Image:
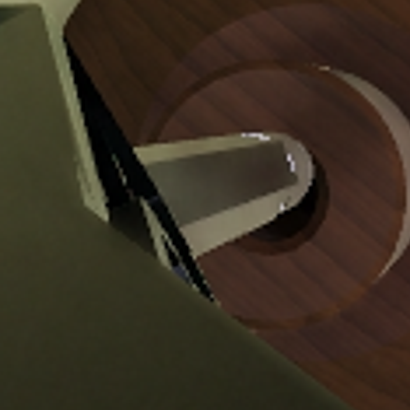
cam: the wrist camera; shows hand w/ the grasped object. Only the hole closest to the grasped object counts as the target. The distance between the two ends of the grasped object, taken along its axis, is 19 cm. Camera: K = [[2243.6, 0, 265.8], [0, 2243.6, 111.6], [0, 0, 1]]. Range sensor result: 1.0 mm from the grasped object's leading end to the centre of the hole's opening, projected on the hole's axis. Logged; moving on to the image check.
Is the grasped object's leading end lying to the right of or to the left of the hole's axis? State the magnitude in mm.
Right, 1.0 mm
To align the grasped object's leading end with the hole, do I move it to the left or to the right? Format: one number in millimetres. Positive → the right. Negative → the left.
-1.0
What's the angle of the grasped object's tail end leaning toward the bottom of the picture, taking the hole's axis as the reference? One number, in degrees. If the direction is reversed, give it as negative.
0
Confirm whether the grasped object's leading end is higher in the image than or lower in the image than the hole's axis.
Higher
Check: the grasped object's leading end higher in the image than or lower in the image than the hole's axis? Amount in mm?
Higher, 2.4 mm
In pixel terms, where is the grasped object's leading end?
[278, 170]
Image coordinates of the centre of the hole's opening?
[269, 194]
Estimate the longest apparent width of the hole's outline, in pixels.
108 px
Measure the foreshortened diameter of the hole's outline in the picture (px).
106 px
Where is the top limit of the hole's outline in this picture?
[269, 140]
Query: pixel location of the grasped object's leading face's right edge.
[314, 170]
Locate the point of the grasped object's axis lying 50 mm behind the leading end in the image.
[202, 191]
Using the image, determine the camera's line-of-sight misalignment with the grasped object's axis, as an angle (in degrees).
7°
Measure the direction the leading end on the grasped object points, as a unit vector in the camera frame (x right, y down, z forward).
[0.12, -0.01, 0.99]
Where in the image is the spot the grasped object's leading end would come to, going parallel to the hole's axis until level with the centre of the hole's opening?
[280, 169]
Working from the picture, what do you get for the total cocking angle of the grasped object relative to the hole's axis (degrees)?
0°
